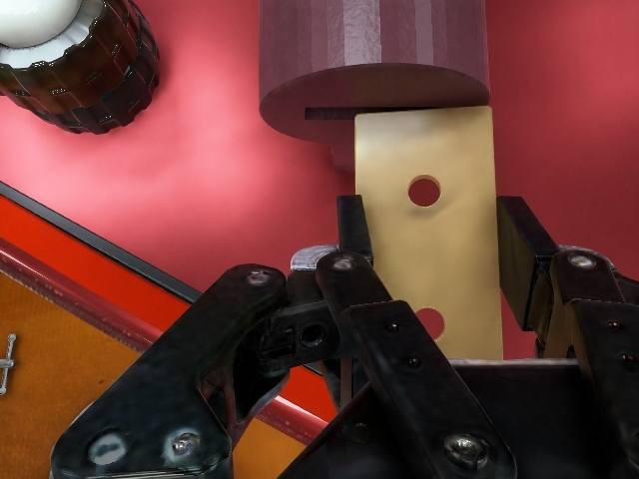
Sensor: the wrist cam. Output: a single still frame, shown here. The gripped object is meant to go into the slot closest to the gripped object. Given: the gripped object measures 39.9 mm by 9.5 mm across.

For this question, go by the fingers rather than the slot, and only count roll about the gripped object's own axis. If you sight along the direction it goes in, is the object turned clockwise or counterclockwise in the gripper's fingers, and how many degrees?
Counterclockwise, 9.8 degrees

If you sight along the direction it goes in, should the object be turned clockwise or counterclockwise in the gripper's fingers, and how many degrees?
Clockwise, 9.8 degrees

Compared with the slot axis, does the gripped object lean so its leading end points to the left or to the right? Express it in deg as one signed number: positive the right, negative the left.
0.8

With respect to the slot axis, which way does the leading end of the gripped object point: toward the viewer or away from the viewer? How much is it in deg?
0.4° away

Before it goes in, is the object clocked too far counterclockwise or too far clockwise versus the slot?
counterclockwise
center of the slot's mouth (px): (372, 113)
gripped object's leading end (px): (421, 114)
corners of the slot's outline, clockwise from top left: (305, 107), (444, 106), (435, 119), (304, 120)
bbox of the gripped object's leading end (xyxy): [354, 104, 492, 123]
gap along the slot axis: 1.6 mm
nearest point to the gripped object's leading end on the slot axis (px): (372, 118)
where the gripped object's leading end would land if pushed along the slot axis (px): (421, 109)
